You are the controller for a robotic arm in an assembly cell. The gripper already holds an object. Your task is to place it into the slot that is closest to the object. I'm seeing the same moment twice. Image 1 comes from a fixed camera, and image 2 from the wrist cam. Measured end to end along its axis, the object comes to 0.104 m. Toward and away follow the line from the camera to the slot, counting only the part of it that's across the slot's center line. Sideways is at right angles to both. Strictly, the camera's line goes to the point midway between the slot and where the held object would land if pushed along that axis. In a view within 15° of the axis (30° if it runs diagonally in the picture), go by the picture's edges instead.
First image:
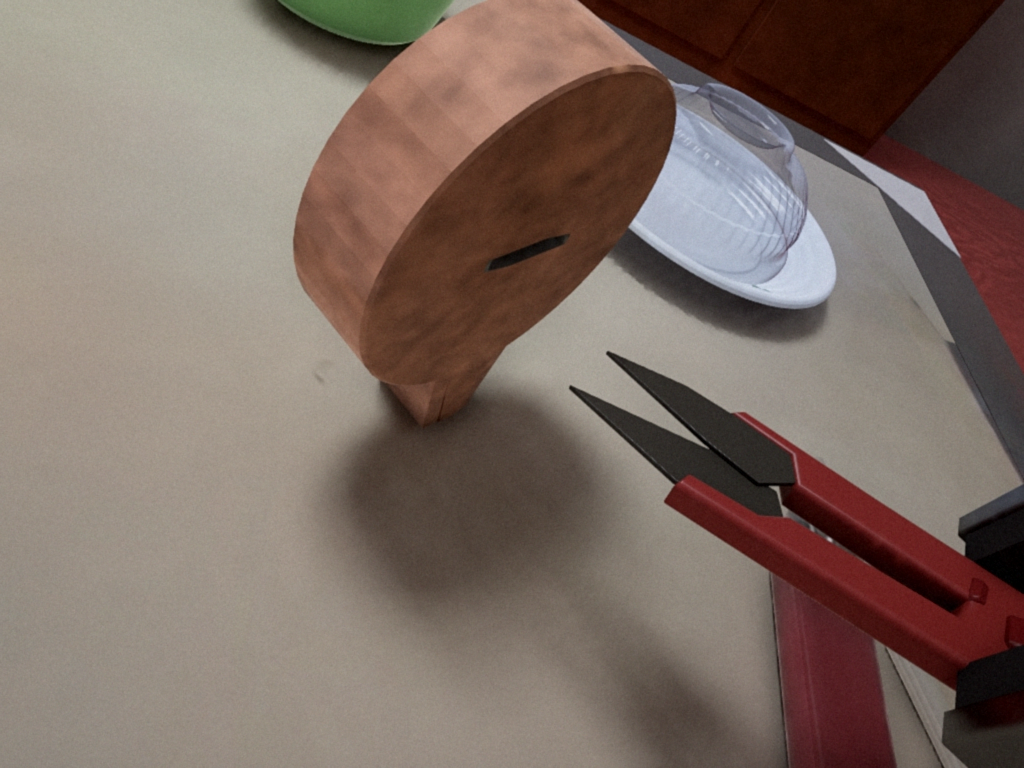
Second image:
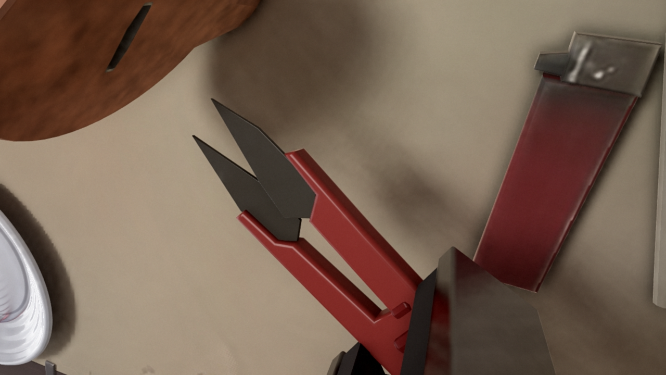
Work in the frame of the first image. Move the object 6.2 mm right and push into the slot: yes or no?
No. Swing the object's back end 13.7° left, pivoting on its leading end. Then make that move, and slide it straight in.
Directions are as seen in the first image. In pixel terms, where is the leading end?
(588, 368)
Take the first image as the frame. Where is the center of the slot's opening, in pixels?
(529, 251)
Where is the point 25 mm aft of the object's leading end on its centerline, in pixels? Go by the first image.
(721, 455)
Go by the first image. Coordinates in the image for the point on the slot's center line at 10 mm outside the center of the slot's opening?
(567, 291)
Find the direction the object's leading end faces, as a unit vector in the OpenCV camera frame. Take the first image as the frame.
[-0.79, -0.54, 0.30]
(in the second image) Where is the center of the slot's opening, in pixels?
(127, 38)
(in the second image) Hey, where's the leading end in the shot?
(202, 117)
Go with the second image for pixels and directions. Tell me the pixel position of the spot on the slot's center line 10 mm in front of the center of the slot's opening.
(159, 72)
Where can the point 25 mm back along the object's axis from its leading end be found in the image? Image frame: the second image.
(271, 191)
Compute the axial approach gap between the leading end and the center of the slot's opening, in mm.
22.1
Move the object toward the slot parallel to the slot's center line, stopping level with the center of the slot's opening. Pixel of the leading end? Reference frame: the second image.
(136, 47)
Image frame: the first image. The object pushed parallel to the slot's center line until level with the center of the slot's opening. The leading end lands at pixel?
(504, 277)
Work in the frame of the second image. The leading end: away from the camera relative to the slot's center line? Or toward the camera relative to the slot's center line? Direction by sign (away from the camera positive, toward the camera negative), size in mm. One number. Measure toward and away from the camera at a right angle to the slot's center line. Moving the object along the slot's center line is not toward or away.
6.3
